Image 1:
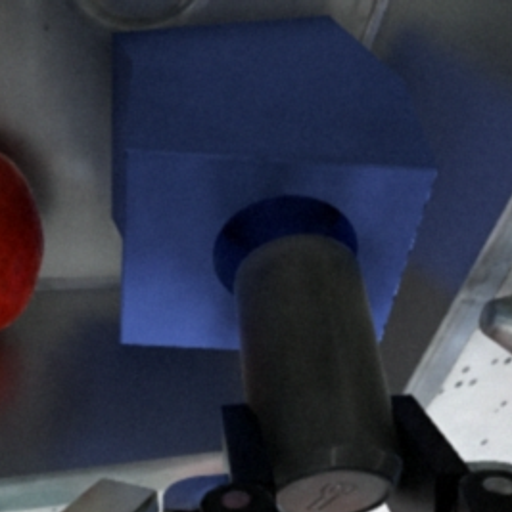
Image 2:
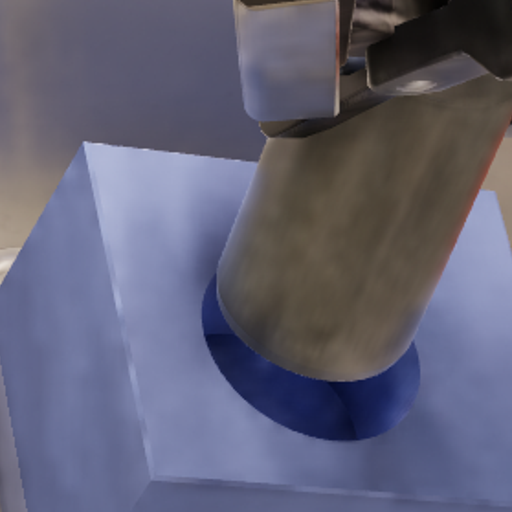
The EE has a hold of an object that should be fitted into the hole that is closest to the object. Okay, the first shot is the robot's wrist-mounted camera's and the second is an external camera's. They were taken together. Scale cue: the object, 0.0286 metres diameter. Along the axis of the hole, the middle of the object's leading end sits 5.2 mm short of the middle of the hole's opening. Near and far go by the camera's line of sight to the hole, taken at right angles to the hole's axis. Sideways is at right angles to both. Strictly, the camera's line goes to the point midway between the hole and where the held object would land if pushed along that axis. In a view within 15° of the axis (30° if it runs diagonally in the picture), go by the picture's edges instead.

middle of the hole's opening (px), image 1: (284, 255)
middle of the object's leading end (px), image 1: (295, 274)
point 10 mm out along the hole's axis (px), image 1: (288, 283)
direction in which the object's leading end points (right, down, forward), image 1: [-0.05, -0.82, 0.57]
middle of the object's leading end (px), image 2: (310, 313)
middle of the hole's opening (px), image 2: (312, 342)
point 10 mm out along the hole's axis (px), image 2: (341, 300)
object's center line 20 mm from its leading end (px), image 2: (356, 206)
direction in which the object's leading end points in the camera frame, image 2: [-0.34, 0.70, 0.62]
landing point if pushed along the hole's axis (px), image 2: (296, 335)
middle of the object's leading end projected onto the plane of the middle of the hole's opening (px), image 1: (293, 259)
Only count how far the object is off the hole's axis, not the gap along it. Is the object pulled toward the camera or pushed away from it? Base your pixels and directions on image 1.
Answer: pushed
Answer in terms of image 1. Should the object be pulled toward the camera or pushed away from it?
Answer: pulled
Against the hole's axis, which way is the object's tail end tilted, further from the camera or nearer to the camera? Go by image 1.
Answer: further
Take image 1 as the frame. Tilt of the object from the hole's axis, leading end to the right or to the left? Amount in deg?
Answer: 1 degree left
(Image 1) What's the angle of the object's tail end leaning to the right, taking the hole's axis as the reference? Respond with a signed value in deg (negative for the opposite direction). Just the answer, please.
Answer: 1
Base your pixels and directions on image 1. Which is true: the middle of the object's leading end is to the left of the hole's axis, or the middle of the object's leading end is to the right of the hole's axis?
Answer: right
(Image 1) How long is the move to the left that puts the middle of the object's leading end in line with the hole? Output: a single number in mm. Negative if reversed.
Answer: 1.9
